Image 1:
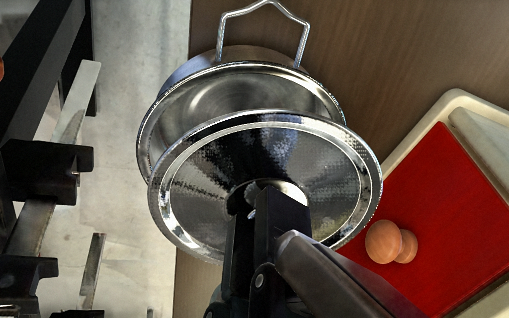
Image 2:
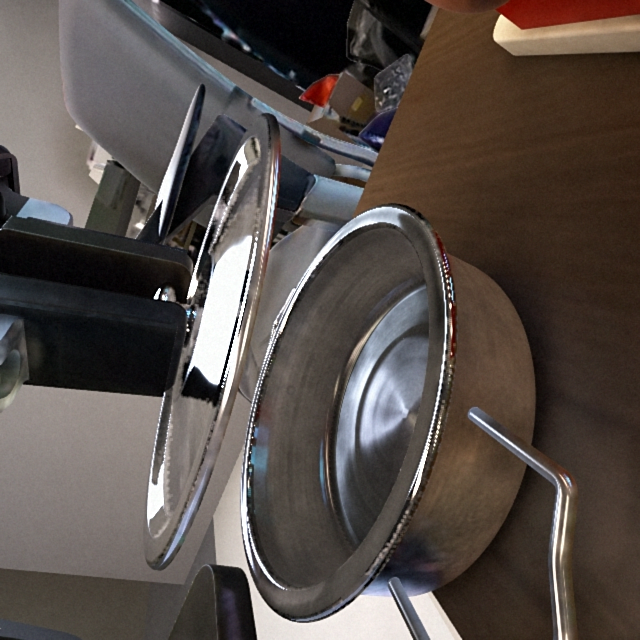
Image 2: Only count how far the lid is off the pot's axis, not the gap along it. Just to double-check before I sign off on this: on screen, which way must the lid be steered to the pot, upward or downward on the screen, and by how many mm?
Downward, 6 mm

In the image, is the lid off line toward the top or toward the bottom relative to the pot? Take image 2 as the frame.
Toward the top

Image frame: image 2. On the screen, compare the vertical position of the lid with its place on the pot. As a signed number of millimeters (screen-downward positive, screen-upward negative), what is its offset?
-6 mm

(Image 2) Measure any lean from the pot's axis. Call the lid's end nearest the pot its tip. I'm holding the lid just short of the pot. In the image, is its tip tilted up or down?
Up

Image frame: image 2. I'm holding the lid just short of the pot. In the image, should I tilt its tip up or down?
Down
